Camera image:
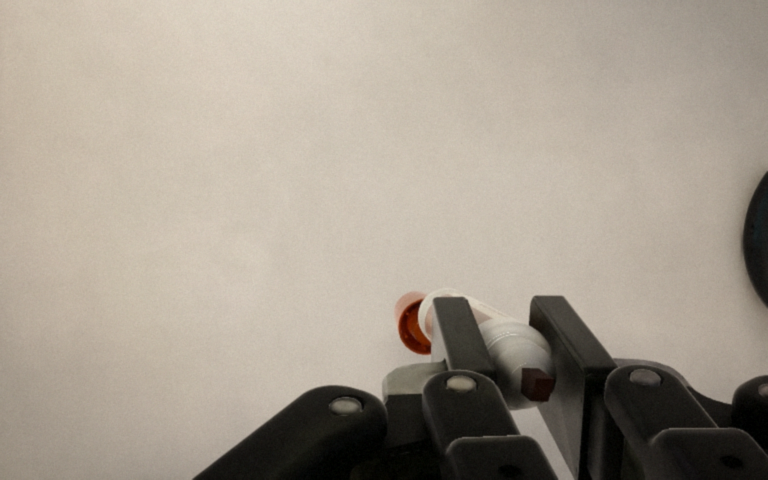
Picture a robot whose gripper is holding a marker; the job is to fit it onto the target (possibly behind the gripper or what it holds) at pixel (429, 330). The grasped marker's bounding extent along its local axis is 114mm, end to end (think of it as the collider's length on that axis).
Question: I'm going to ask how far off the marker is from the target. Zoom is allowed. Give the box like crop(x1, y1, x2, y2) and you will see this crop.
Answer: crop(380, 230, 500, 350)
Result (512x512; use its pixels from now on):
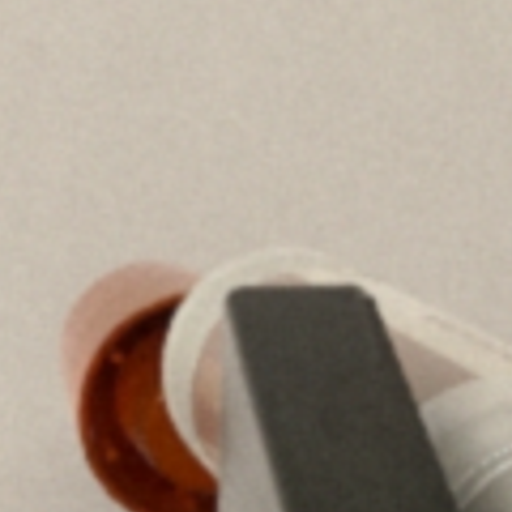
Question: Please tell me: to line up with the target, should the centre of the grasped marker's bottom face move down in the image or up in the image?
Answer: down
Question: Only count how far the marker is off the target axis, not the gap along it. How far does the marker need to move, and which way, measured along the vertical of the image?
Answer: 4.6 mm toward the bottom
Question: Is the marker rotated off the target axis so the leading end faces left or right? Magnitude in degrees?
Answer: right, 3.2°
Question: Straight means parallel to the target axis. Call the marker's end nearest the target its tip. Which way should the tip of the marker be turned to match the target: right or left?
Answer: Left
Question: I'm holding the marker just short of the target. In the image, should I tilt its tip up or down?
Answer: Up
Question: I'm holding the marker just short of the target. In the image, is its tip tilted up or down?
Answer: Down
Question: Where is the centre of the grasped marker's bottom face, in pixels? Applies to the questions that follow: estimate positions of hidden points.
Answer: (283, 369)
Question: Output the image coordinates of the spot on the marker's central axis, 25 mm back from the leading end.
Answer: (337, 411)
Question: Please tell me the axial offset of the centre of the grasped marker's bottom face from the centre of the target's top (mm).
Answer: 2.0 mm
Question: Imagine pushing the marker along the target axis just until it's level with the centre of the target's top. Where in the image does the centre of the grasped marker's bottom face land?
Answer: (277, 363)
